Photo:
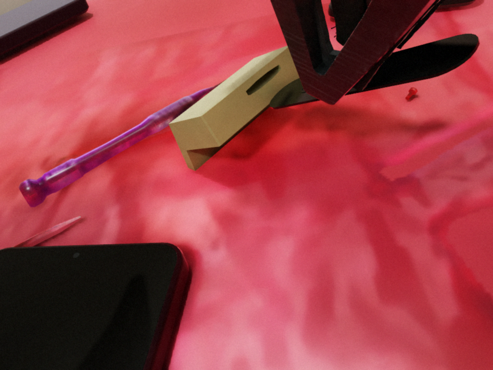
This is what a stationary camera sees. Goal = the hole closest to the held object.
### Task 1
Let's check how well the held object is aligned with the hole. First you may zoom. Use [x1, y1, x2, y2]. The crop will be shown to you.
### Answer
[180, 0, 430, 250]
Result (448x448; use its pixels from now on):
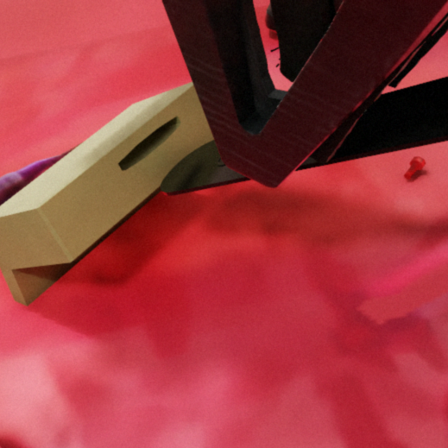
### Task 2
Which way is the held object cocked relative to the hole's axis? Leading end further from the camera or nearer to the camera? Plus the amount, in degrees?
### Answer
nearer, 1.1°
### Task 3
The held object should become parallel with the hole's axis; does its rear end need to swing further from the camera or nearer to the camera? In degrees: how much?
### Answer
nearer, 1.1°
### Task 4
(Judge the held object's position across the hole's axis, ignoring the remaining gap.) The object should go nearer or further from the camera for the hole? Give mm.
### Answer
Nearer, 1.6 mm.
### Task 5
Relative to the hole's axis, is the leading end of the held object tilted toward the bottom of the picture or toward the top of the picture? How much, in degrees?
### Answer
up, 0.3°
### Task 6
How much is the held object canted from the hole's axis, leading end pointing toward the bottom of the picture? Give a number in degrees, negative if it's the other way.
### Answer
-0.3
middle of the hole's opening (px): (150, 143)
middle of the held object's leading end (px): (171, 172)
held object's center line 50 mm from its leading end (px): (381, 123)
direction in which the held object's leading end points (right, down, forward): [-0.59, -0.01, 0.81]
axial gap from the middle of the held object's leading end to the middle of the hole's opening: 0.23 cm
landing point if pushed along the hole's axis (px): (164, 174)
